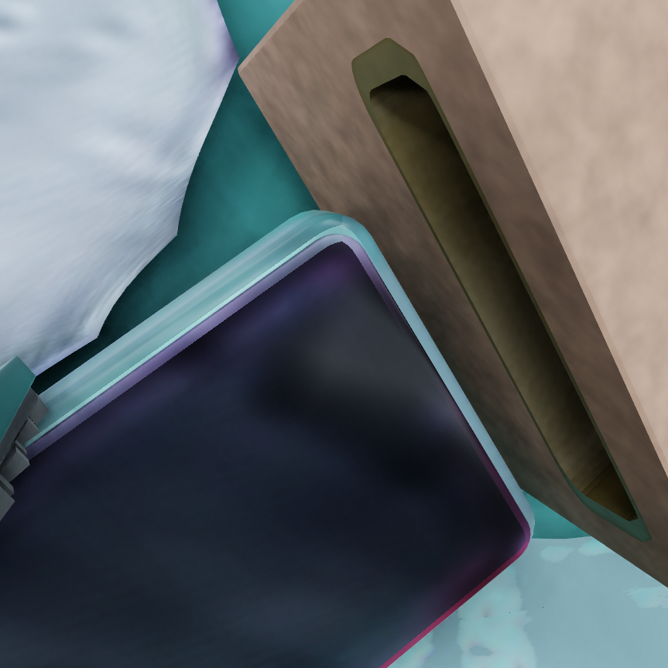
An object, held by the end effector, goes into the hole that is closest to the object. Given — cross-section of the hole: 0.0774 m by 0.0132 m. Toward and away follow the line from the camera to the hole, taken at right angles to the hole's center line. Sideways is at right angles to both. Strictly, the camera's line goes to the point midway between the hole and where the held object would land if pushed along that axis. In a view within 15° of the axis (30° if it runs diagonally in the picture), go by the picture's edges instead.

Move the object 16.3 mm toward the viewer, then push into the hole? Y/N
No. Swing the object's rear end 3 deg toward the bottom of the picture and 5 deg toward the viewer, pivoting on its leading end. Then make that move, and push it straight in.
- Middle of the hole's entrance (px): (511, 325)
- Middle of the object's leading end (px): (448, 376)
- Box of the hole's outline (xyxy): [361, 67, 645, 531]
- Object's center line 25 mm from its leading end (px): (331, 466)
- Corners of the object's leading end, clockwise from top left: (337, 207), (360, 211), (544, 525), (509, 493)
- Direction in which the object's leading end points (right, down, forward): [0.81, -0.58, 0.10]
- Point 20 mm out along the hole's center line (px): (409, 414)
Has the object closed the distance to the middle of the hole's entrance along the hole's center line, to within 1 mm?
No
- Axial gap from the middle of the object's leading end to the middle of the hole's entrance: 6.9 mm
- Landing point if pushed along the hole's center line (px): (476, 352)
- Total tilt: 6 deg
